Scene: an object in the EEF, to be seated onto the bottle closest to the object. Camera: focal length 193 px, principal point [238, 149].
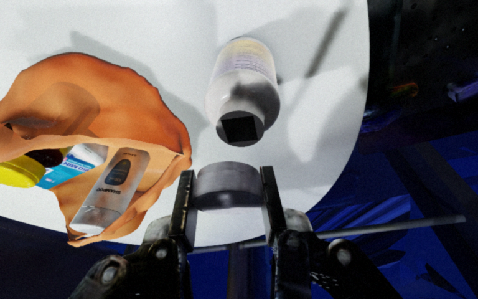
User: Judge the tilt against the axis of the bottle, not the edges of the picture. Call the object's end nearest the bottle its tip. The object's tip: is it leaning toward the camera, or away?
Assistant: toward
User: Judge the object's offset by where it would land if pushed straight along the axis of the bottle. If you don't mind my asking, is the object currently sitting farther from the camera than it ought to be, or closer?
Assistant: farther
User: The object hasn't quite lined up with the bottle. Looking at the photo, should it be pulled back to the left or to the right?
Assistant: It should be pulled back to the right.
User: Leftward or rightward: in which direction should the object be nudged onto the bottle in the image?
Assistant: Rightward
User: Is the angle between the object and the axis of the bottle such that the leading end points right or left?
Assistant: left
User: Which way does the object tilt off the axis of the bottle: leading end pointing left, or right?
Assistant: left
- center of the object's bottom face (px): [228, 177]
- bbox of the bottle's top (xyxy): [216, 110, 264, 147]
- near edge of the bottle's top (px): [242, 110]
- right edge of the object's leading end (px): [259, 177]
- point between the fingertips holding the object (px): [228, 177]
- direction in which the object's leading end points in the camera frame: [-0.03, -0.82, 0.57]
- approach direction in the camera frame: [0.06, -0.73, 0.68]
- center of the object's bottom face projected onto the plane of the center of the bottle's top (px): [232, 140]
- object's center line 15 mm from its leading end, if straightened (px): [226, 200]
